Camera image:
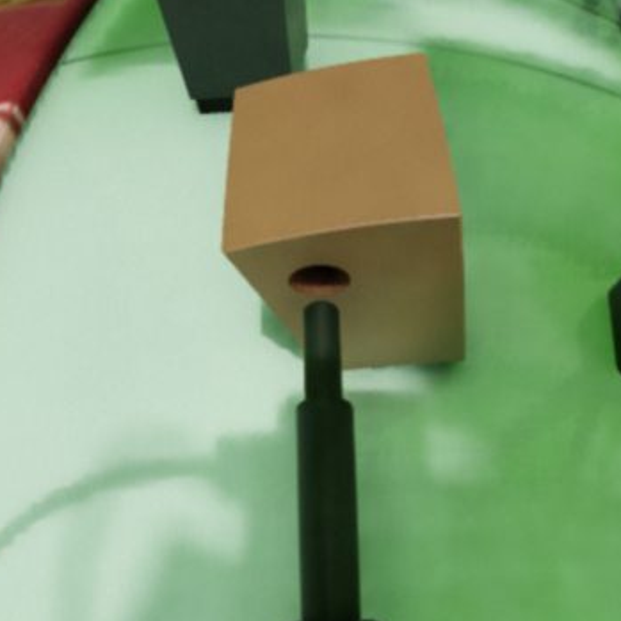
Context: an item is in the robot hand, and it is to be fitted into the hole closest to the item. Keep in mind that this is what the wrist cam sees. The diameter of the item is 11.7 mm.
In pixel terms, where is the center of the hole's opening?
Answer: [319, 281]
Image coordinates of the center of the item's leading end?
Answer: [320, 308]
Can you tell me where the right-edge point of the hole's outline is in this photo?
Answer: [350, 280]
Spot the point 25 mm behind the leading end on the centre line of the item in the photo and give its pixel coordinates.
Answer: [324, 416]
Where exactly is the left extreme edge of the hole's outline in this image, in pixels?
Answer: [288, 282]
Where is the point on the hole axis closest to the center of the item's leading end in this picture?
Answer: [319, 296]
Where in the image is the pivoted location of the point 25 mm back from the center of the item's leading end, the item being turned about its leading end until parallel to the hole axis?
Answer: [323, 418]
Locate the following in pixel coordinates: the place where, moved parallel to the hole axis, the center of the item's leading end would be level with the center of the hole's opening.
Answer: [320, 293]
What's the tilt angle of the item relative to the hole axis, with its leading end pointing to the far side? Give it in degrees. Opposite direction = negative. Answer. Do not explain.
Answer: +2
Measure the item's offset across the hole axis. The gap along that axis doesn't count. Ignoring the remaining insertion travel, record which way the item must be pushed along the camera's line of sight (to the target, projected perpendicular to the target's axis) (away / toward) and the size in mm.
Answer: Toward, 5.5 mm
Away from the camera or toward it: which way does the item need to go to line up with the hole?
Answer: toward
